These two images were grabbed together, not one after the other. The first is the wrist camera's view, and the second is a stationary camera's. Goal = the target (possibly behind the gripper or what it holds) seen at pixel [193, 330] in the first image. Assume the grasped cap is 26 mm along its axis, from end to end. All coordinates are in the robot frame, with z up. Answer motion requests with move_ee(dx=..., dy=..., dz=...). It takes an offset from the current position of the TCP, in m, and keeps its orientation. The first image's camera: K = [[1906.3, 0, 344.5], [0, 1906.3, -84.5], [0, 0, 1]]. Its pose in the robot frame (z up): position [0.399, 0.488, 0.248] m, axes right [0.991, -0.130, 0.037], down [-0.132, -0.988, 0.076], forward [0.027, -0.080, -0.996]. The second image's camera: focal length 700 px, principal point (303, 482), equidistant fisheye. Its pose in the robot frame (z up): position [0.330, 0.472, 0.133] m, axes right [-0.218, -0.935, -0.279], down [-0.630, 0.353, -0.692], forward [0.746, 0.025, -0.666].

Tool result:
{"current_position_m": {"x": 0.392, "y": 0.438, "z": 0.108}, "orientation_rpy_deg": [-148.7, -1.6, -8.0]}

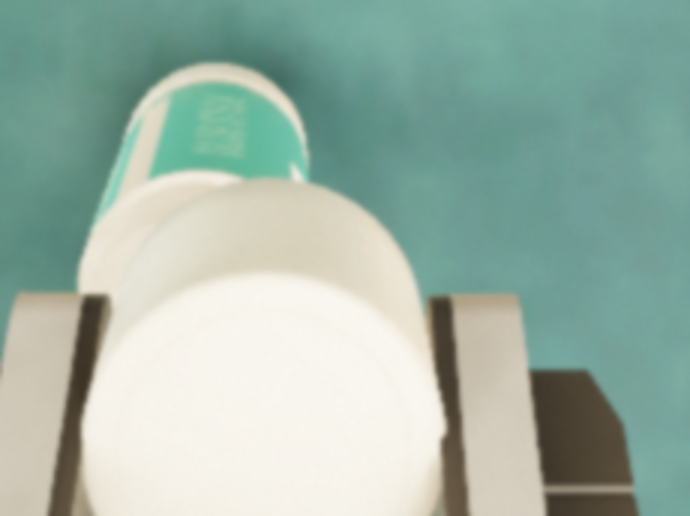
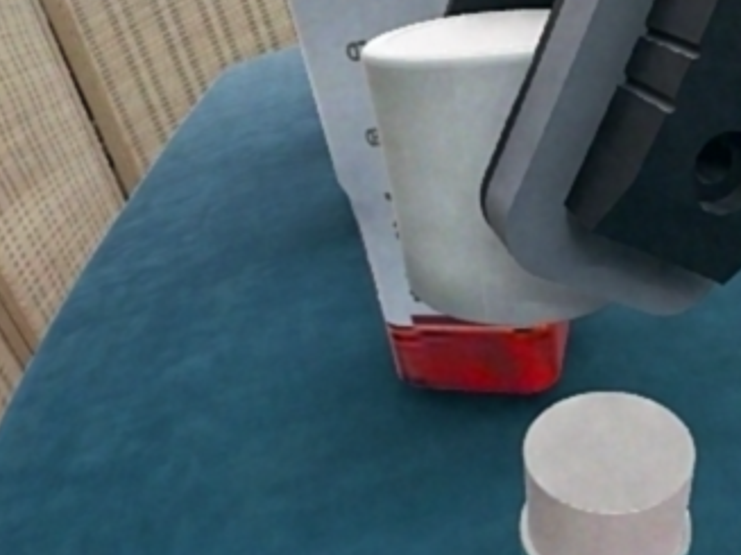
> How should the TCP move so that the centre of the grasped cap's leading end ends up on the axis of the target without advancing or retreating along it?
move_ee(dx=-0.008, dy=-0.006, dz=0.000)
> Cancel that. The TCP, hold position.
move_ee(dx=0.000, dy=0.000, dz=0.000)
